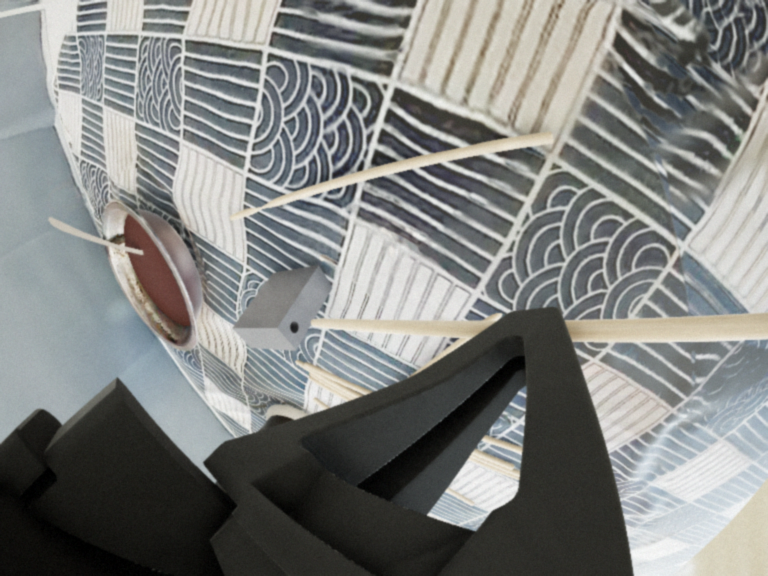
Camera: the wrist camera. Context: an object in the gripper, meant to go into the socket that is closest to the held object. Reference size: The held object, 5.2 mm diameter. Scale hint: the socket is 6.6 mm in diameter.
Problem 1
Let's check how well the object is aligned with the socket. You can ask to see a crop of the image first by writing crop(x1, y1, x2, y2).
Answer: crop(270, 280, 370, 380)
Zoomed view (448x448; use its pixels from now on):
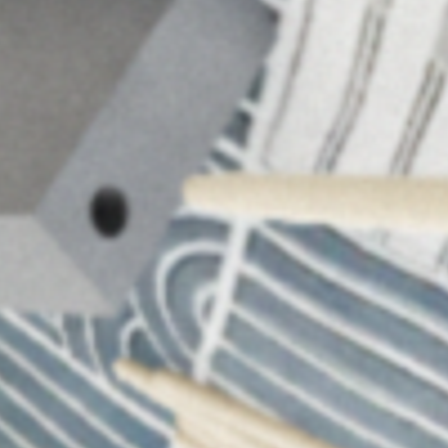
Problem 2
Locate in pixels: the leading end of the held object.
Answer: [193, 191]
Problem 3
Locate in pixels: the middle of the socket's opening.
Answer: [109, 211]
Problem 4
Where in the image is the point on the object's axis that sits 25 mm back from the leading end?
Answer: [296, 197]
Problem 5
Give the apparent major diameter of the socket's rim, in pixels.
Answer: 53
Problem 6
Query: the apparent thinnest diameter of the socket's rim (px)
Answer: 38
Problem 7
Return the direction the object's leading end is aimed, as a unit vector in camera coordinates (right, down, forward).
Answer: [-0.61, 0.06, 0.79]
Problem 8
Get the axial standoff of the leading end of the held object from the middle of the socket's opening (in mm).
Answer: 9.9
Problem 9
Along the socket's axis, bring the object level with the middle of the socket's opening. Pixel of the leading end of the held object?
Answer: [135, 192]
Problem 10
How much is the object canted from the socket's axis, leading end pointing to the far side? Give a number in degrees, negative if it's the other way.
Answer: 22
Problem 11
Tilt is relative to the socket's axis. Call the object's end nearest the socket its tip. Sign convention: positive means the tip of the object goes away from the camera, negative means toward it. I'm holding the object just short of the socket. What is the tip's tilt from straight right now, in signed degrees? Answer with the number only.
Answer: 22
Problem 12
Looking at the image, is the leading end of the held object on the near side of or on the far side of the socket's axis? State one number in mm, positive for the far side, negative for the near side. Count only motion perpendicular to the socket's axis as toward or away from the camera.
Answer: 4.7
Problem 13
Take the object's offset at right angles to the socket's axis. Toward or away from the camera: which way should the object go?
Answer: Toward the camera
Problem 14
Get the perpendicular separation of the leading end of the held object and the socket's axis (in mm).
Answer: 5.2
